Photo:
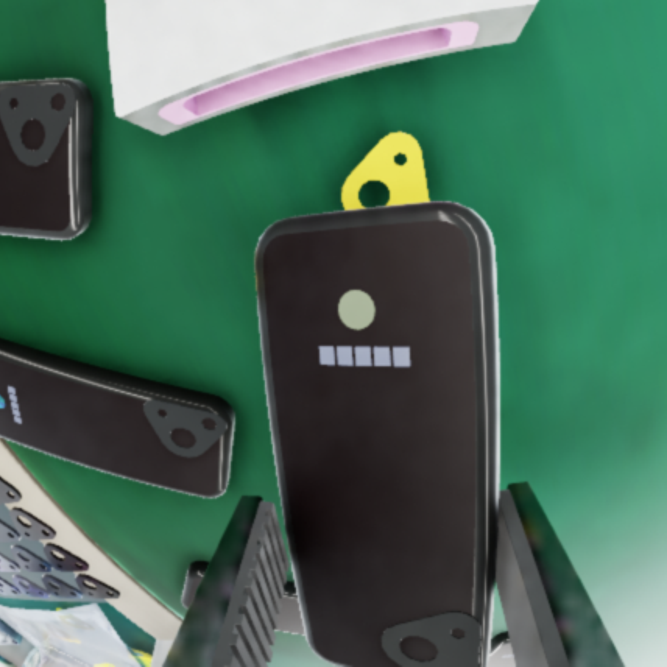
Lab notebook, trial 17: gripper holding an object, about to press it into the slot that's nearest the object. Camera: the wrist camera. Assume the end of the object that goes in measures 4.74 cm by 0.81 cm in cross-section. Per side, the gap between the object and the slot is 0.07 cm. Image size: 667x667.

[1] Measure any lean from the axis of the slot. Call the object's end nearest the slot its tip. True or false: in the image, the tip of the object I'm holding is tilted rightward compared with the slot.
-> True
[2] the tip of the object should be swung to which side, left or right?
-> left
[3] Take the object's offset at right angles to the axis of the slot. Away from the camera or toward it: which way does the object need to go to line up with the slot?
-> toward
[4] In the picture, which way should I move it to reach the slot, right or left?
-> left
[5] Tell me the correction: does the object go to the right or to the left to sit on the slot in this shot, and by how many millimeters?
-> To the left, 2.2 millimeters
